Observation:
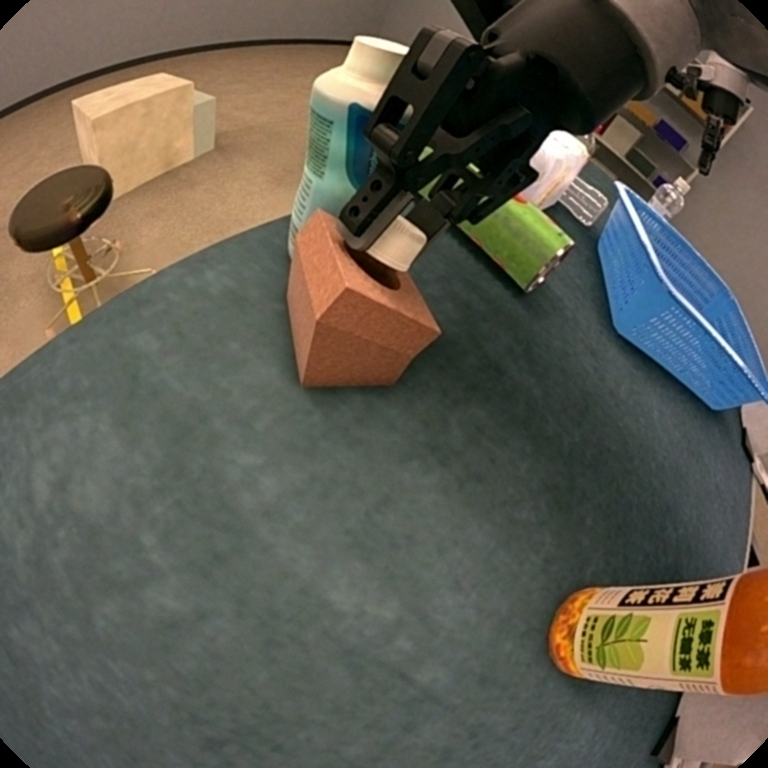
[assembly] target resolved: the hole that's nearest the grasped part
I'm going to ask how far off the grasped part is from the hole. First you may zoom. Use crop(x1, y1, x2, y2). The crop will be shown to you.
crop(300, 190, 420, 310)
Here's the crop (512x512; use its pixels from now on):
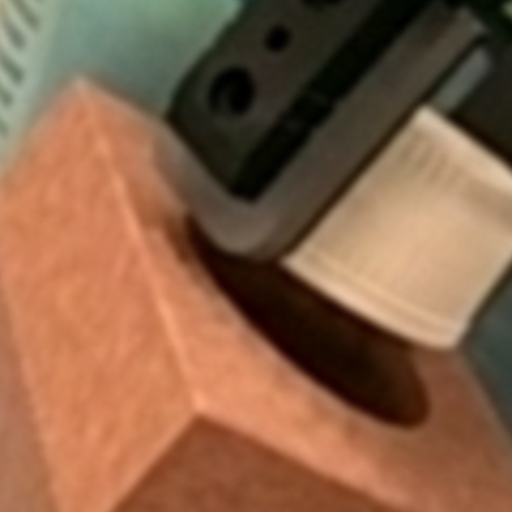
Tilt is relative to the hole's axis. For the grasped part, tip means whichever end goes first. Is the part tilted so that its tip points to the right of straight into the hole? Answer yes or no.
yes
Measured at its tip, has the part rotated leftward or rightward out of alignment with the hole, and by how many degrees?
Rightward, 8°
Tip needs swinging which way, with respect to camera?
Away from the camera.
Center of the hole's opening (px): (311, 311)
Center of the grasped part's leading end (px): (324, 254)
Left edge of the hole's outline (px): (192, 205)
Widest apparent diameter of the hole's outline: 320 px
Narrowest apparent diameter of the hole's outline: 97 px
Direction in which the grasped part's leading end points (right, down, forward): [-0.56, 0.69, 0.45]
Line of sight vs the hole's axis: 72°
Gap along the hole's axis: 6.1 mm
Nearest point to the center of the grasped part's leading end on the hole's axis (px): (342, 278)
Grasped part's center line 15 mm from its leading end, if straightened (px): (404, 172)
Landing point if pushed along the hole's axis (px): (293, 288)
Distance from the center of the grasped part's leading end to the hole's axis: 4.5 mm
